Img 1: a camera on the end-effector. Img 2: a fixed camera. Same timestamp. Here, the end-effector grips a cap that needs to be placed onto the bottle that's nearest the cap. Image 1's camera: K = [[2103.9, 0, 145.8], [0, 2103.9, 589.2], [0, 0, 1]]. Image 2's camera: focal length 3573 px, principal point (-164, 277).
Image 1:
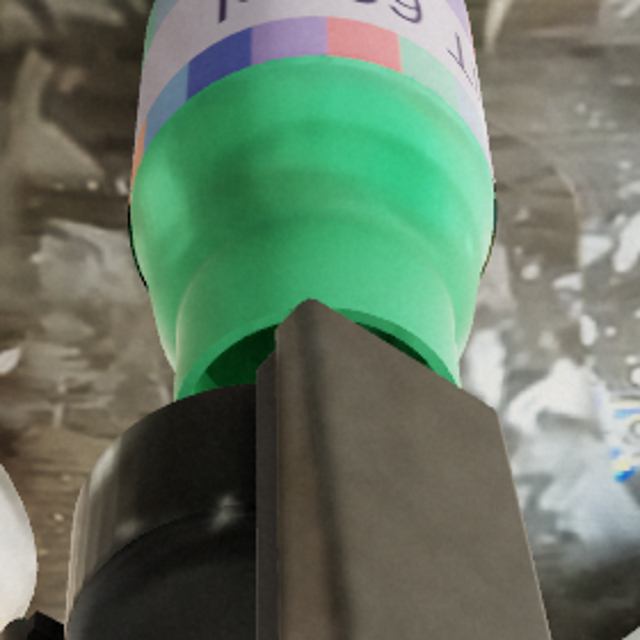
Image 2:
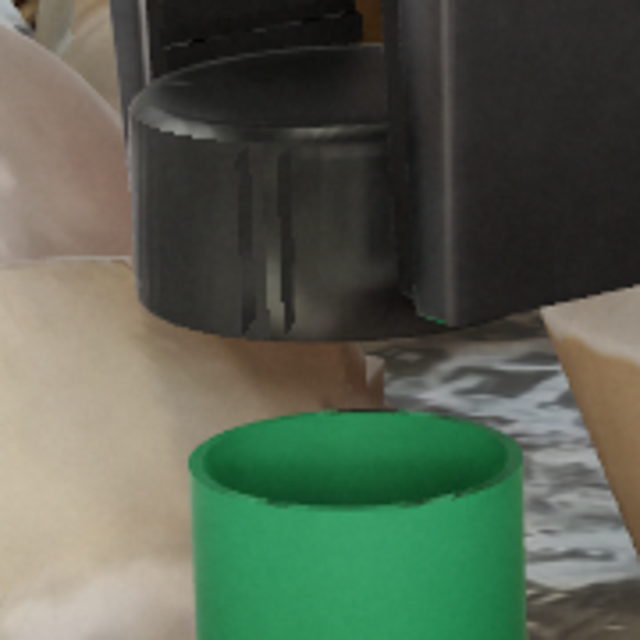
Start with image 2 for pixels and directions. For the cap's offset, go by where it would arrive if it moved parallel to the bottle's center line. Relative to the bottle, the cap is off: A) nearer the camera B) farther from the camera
B
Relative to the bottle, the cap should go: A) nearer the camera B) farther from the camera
A
